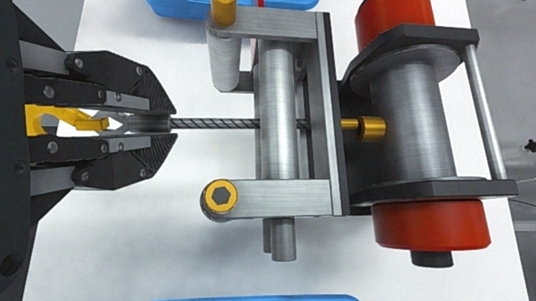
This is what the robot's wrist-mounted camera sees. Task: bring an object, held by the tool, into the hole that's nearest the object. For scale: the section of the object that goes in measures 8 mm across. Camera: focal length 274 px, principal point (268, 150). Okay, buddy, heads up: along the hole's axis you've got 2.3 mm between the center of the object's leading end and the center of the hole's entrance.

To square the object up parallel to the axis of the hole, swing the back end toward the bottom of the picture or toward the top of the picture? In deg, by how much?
up, 1 deg
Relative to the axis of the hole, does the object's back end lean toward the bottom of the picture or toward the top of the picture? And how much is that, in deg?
down, 1 deg
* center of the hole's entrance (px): (358, 129)
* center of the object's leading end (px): (356, 124)
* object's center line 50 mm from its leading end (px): (294, 123)
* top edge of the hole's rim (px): (359, 123)
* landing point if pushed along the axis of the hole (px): (359, 124)
